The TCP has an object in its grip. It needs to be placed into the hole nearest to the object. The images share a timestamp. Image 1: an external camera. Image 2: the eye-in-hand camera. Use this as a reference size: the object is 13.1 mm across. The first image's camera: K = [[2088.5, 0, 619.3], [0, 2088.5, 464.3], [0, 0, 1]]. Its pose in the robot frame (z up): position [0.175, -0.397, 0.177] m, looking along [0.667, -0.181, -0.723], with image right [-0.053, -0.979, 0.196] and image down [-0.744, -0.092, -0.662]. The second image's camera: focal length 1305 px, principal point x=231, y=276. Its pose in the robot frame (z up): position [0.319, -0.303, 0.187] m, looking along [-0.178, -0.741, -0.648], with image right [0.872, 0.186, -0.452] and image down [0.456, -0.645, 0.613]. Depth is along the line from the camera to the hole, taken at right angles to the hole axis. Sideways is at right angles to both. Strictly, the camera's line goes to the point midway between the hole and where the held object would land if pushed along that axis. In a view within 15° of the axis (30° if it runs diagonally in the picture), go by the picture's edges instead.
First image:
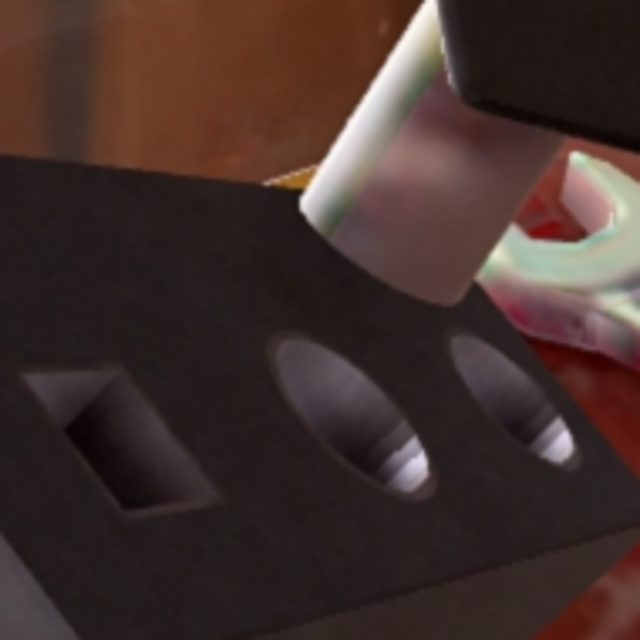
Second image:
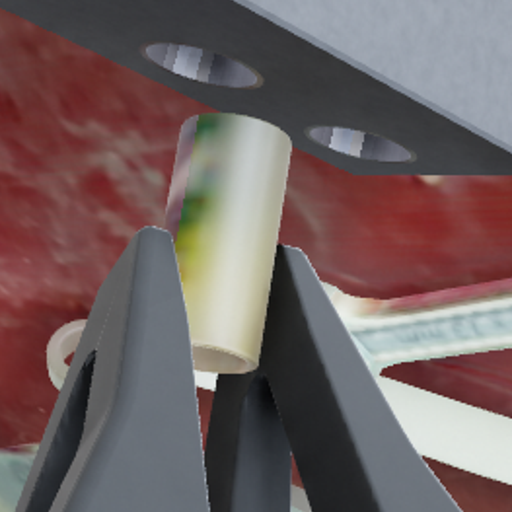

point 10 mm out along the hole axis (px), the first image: x=451, y=319
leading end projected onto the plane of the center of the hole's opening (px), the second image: x=254, y=68

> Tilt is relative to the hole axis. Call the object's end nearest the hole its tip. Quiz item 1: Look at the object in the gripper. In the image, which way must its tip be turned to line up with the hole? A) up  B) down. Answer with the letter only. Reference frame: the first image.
A

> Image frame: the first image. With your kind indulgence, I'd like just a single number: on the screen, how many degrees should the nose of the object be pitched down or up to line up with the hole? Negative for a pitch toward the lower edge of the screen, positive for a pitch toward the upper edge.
+11°
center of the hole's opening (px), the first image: x=354, y=414

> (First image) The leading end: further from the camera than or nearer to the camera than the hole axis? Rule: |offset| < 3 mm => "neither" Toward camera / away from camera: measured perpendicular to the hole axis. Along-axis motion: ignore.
further

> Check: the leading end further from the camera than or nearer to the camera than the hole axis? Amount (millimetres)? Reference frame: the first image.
4 mm further
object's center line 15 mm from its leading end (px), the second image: x=216, y=256
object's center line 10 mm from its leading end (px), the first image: x=456, y=132
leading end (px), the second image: x=236, y=136
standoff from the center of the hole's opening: 8 mm
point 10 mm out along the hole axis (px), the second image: x=180, y=143
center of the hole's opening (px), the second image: x=201, y=65
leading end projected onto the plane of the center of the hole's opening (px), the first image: x=301, y=329
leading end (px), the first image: x=380, y=249

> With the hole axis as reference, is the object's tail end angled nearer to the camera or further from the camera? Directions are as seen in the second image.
nearer

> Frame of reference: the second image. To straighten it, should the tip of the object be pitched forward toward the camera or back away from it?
The tip should be pitched forward toward the camera.

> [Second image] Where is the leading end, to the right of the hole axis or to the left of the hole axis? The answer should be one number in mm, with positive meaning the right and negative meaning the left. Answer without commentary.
6

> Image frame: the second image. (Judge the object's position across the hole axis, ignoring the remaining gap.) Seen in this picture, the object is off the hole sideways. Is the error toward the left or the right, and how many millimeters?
Toward the right, 6 mm
